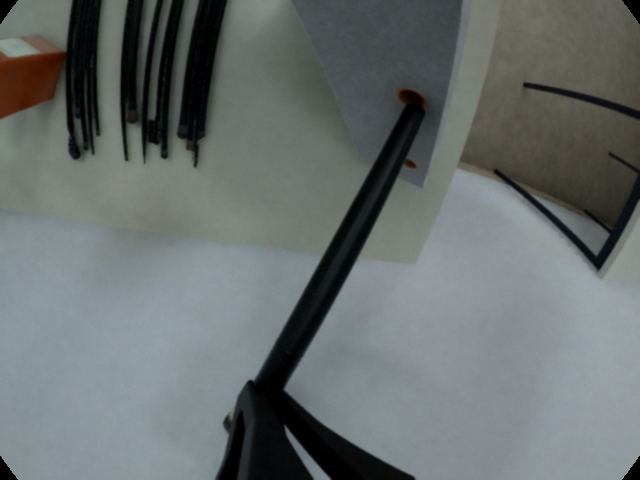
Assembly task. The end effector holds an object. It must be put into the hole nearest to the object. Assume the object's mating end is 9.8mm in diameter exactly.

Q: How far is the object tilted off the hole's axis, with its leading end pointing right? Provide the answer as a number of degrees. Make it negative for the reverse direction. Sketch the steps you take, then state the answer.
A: Leading end at (416, 108)
50 mm back along its center line: (365, 210)
If it were straight, that would be at (366, 211)
The difference has a component of 1.5 px left
At about 2.63 px/mm, that's 1.5 / 2.63 = 0.6 mm
Its tail end leans asin(0.6 / 50) = 1° that way, so its leading end points right
Answer: +1
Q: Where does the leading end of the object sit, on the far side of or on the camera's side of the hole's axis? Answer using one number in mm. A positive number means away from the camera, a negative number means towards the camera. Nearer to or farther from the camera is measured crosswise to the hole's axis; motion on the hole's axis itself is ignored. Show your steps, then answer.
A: Leading end at (416, 108), hole at (411, 99)
Gap along the axis ≈ 1.0 mm
Pushed straight in, it lands at (417, 106)
Its miss has a component of 4.2 px away from the camera
Scale that way ≈ 1.23 px/mm
Offset = 4.2 / 1.23 = 3.4 mm
Answer: +3.4
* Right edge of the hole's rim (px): (424, 105)
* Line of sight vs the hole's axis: 56°
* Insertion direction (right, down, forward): [0.46, -0.89, -0.04]
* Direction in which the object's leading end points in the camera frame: [0.47, -0.88, -0.05]
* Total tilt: 1°
